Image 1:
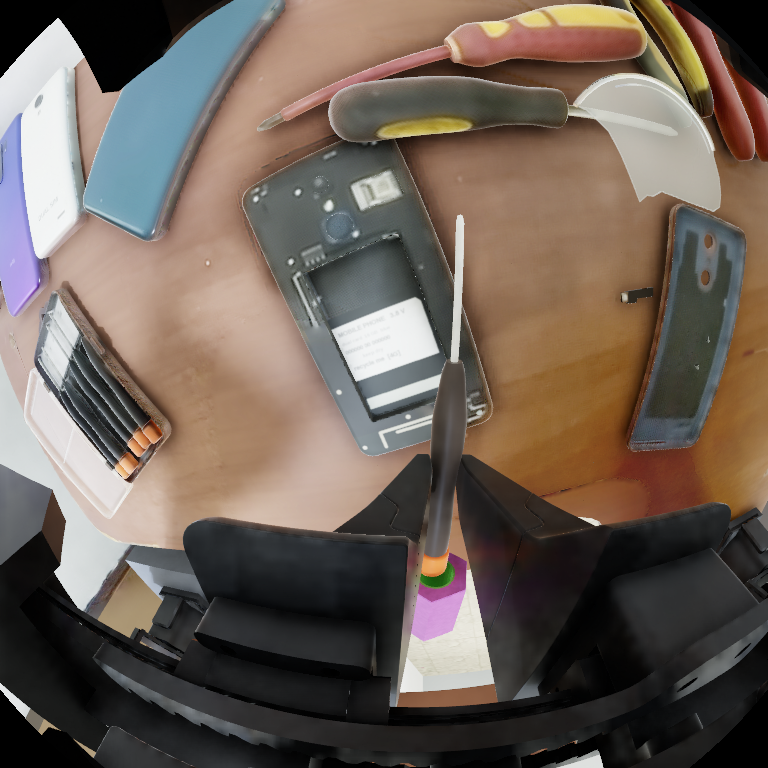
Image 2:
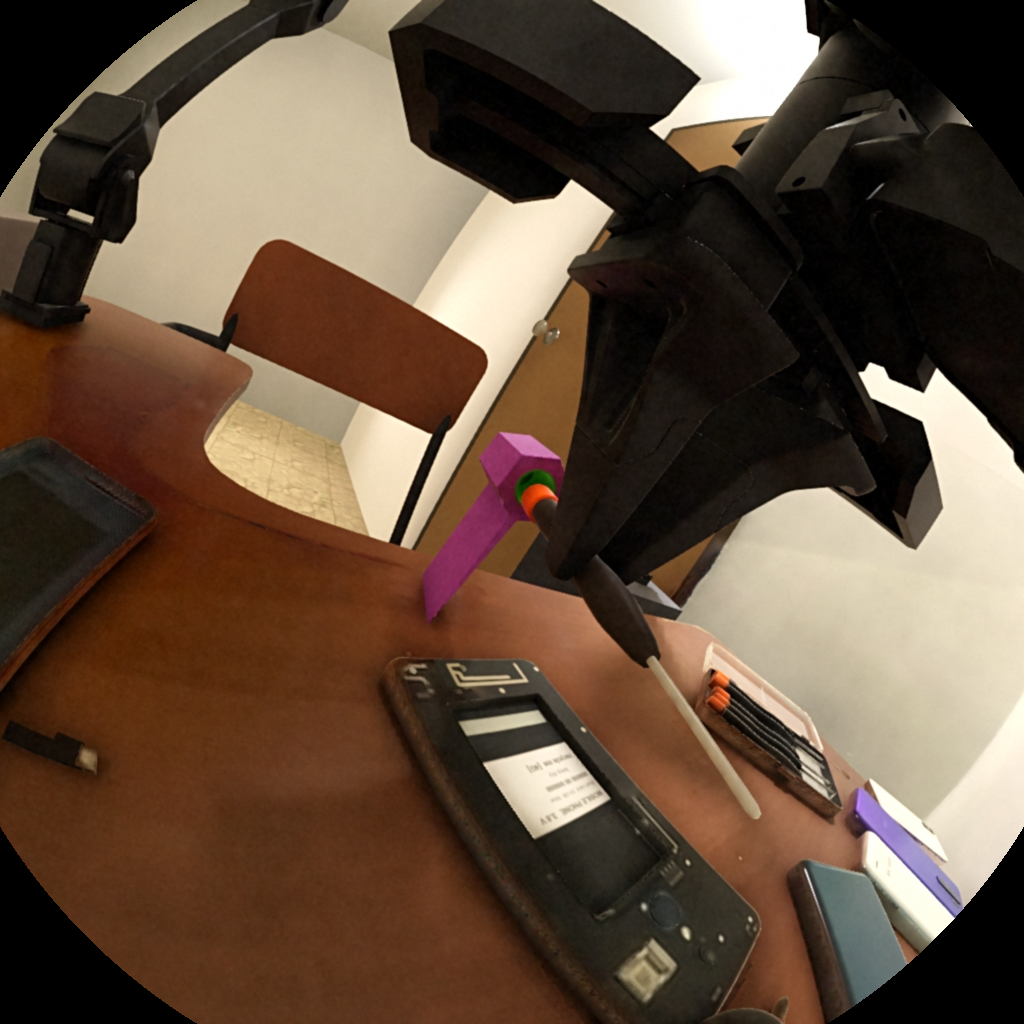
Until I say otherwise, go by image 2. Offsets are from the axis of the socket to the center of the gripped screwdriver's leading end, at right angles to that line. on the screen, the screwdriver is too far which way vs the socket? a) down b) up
a
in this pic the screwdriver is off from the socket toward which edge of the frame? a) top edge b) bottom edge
b
